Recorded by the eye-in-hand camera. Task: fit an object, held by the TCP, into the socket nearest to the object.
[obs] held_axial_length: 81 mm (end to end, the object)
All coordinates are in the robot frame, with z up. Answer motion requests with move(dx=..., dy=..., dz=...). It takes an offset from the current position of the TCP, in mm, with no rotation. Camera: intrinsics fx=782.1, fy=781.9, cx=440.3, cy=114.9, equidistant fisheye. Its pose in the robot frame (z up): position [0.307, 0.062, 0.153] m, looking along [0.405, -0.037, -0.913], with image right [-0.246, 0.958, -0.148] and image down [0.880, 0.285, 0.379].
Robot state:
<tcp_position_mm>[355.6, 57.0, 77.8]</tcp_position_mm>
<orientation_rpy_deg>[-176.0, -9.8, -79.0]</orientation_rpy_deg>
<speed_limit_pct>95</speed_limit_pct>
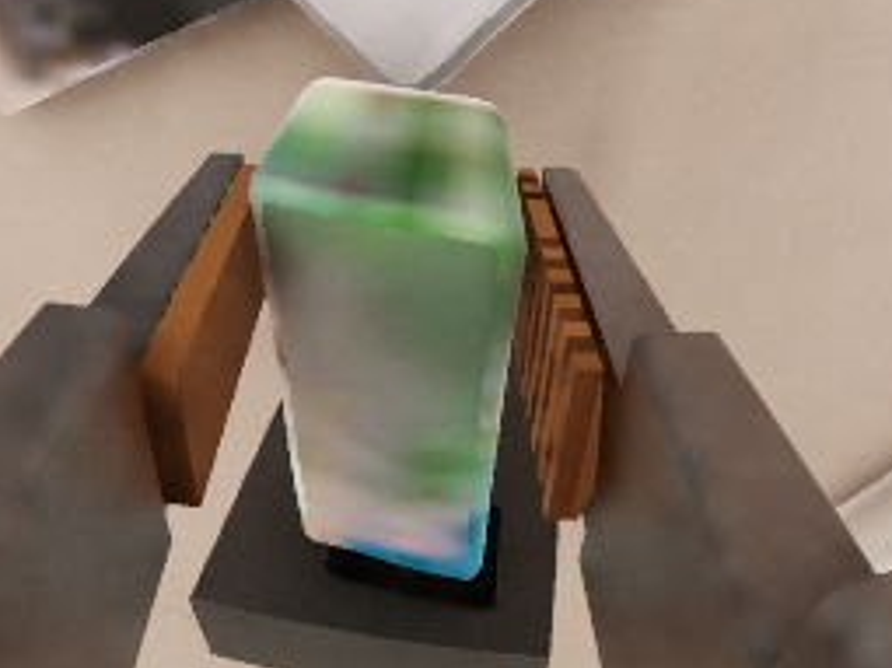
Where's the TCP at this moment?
[355.6, 57.0, 77.8]
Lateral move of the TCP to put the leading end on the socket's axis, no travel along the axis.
move(dx=-0.7, dy=2.9, dz=-0.9)
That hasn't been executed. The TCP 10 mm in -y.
move(dx=0.0, dy=-10.0, dz=0.0)
